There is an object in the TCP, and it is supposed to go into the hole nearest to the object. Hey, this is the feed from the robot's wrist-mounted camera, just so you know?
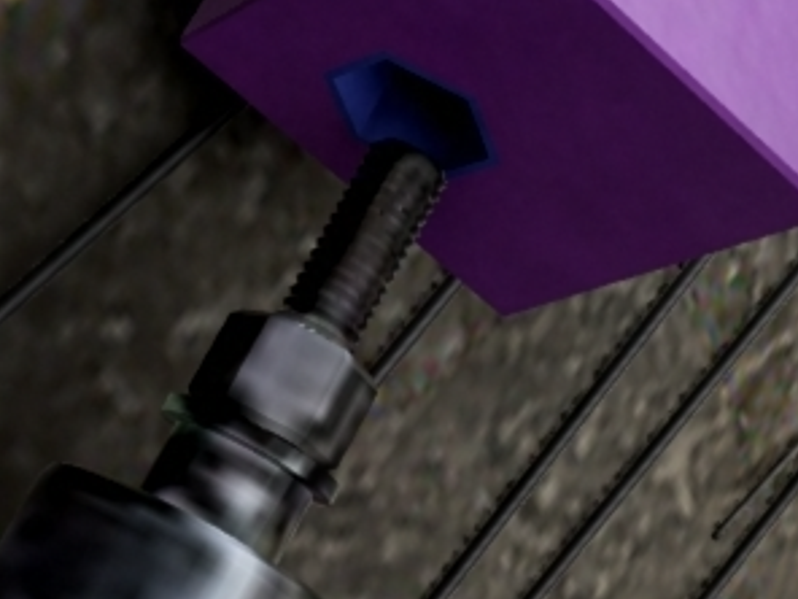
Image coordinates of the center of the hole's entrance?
(411, 118)
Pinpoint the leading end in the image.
(412, 156)
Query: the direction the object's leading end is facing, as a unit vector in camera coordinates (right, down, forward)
[0.48, -0.86, 0.19]
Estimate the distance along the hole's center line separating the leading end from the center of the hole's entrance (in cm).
0.21
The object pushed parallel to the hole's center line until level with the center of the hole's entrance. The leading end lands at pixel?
(422, 138)
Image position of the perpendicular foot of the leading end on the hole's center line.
(401, 137)
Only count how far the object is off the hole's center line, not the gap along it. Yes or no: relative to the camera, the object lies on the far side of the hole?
Yes
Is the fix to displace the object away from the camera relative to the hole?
No
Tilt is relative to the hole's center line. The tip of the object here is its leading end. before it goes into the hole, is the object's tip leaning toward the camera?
yes
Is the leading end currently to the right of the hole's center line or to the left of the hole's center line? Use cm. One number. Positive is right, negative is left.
+0.17
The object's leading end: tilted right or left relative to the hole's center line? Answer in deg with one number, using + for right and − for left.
0
